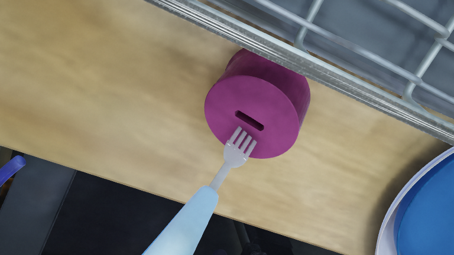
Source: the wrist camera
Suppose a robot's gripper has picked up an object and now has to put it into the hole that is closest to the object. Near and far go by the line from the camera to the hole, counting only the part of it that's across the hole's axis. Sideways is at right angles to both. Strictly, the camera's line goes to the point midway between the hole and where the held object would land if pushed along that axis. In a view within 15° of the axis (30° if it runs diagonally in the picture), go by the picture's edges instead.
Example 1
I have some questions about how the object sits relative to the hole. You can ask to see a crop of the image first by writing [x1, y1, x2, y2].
[160, 60, 300, 200]
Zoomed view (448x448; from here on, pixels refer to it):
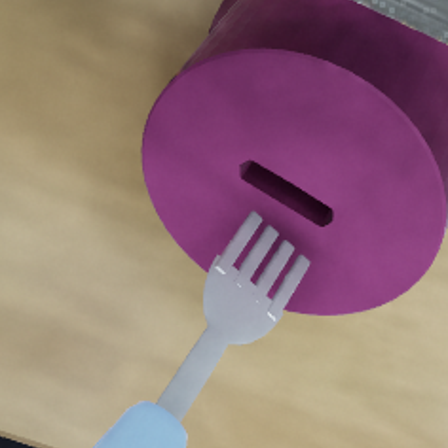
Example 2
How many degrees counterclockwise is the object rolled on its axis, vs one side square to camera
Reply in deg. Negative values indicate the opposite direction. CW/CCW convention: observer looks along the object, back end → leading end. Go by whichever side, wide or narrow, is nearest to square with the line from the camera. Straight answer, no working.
-14
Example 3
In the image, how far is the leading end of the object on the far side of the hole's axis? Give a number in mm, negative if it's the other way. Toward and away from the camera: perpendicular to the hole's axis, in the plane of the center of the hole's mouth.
9.6
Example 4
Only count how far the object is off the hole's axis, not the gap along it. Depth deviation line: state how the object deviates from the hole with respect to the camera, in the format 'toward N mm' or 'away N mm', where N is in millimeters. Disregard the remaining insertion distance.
away 9.6 mm
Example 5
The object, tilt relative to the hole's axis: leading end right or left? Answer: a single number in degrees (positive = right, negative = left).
2
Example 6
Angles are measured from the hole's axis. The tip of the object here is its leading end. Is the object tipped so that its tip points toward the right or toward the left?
Its tip points toward the right.
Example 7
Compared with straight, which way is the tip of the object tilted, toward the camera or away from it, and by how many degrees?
Toward the camera, 5°
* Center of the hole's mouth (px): (286, 193)
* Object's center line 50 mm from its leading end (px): (178, 398)
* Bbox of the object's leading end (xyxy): [250, 208, 312, 264]
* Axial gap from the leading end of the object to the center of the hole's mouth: 2.4 mm
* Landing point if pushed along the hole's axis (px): (284, 230)
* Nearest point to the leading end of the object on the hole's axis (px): (282, 199)
